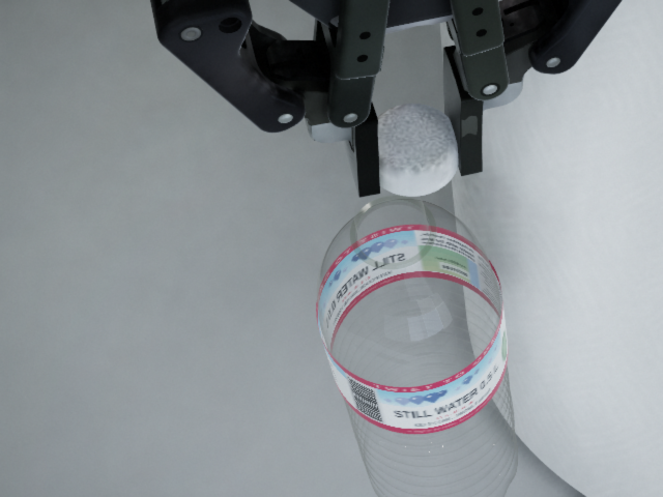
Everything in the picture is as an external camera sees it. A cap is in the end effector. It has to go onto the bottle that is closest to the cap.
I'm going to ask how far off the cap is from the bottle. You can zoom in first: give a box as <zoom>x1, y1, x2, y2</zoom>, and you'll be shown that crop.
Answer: <zoom>300, 80, 500, 280</zoom>
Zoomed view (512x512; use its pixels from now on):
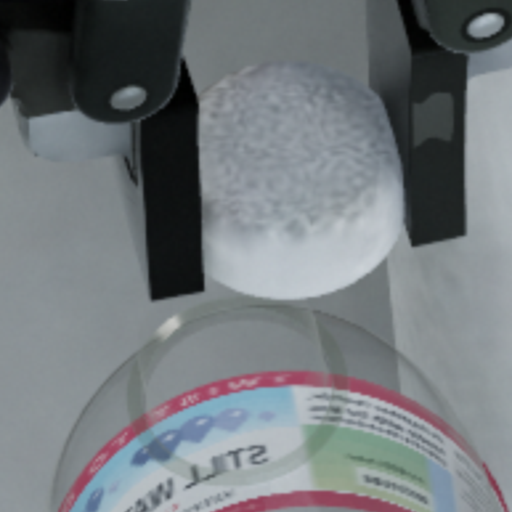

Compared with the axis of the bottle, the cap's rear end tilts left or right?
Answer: Right

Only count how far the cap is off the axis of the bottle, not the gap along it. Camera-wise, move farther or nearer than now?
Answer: Nearer

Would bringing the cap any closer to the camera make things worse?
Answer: No
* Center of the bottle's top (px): (227,343)
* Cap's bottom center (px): (287,205)
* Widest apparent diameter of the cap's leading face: 236 px
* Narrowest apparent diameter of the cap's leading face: 189 px
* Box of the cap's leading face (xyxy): [170, 111, 405, 301]
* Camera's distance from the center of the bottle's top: 49.4 cm
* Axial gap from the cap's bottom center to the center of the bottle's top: 0.0146 m
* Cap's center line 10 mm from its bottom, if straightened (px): (278,156)
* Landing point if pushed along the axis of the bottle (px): (300,272)
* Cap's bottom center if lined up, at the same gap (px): (212,276)
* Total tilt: 5.3°
